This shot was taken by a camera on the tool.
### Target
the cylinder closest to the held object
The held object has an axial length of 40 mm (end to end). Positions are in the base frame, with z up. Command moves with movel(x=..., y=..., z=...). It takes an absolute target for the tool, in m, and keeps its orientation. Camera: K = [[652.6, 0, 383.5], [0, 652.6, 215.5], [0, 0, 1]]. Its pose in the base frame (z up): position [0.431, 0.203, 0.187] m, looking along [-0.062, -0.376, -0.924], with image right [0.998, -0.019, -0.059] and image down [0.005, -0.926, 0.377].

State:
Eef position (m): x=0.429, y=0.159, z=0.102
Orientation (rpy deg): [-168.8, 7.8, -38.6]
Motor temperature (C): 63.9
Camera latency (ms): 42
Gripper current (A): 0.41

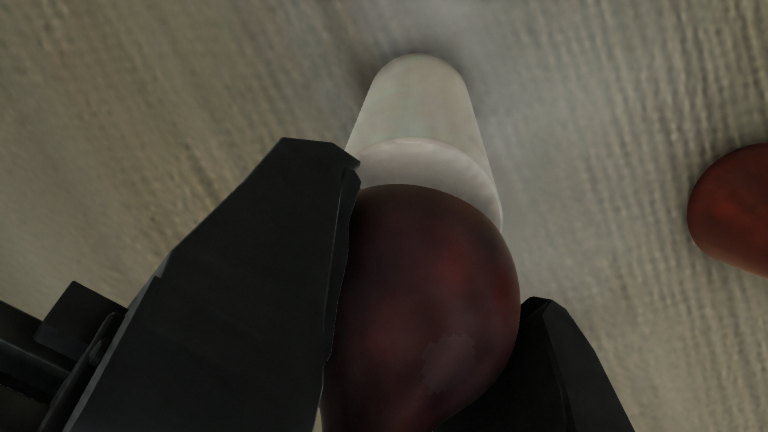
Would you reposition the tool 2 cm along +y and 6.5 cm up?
movel(x=0.429, y=0.179, z=0.167)
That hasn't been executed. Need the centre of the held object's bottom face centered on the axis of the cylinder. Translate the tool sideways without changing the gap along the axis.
movel(x=0.429, y=0.159, z=0.102)
